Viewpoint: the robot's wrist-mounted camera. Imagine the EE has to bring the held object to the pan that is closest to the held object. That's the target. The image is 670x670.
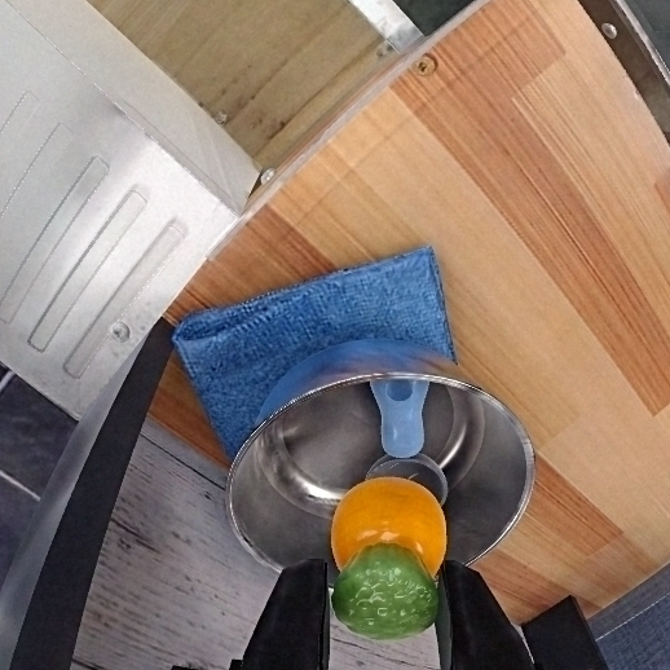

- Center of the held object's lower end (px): (389, 515)
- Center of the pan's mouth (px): (387, 505)
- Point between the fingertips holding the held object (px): (384, 589)
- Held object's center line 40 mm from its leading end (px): (388, 596)
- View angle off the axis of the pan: 47.3°
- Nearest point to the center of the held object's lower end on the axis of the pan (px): (389, 517)
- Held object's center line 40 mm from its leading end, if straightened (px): (409, 609)

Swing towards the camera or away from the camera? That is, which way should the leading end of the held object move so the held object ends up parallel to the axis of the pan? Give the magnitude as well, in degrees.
Towards, 11.3°

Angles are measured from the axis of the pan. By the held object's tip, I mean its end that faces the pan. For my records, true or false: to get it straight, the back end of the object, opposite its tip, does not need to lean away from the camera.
False

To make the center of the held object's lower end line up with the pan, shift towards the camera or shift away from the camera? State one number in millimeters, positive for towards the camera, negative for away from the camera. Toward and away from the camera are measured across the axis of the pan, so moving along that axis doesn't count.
-1.0

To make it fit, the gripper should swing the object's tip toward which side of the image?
Left

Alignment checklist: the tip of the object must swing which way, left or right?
left

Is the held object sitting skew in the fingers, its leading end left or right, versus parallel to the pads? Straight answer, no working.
Right
